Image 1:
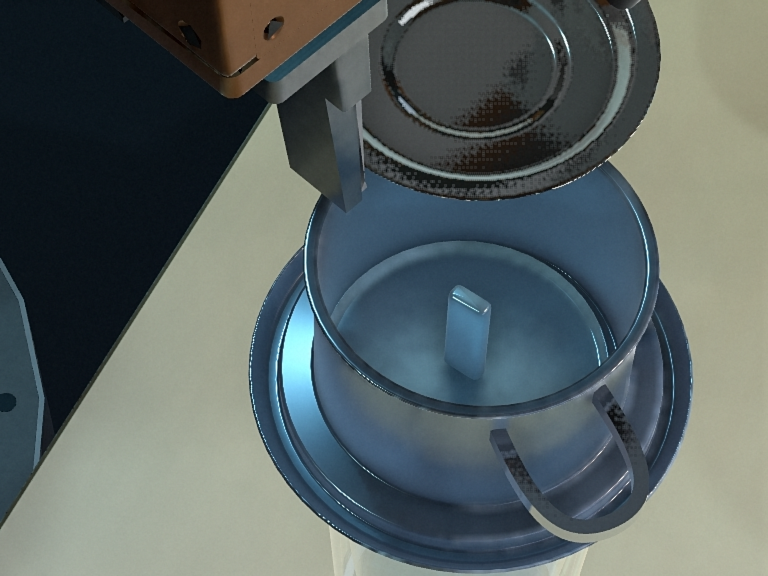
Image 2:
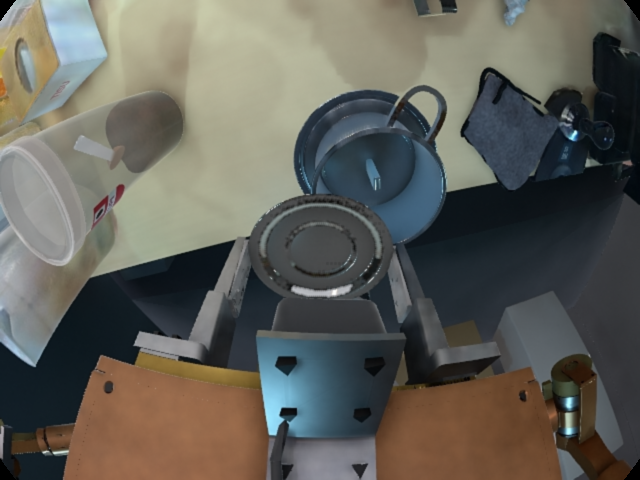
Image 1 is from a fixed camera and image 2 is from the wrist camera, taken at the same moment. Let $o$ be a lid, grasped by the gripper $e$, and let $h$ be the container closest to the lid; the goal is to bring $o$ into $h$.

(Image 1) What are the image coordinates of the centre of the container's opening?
x=481, y=258
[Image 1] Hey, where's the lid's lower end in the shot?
x=474, y=66
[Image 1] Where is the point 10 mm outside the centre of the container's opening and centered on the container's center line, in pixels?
x=484, y=232
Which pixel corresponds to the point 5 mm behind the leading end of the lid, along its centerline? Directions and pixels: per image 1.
x=476, y=51
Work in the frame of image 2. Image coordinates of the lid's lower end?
x=320, y=249
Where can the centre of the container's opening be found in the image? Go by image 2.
x=381, y=196
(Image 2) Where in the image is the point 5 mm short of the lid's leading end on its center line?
x=320, y=256
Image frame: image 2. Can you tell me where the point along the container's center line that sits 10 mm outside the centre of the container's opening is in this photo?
x=385, y=206
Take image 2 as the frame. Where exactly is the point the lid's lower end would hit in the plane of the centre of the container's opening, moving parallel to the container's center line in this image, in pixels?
x=320, y=241
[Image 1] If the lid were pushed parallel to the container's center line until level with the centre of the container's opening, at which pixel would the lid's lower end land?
x=473, y=86
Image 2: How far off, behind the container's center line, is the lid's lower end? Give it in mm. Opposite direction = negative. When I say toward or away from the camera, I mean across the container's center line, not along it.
22
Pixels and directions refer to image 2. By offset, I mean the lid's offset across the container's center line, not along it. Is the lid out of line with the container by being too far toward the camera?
No
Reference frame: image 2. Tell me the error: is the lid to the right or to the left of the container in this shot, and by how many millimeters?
To the left, 35 millimeters
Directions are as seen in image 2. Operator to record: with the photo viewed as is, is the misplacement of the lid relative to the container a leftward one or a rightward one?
Leftward
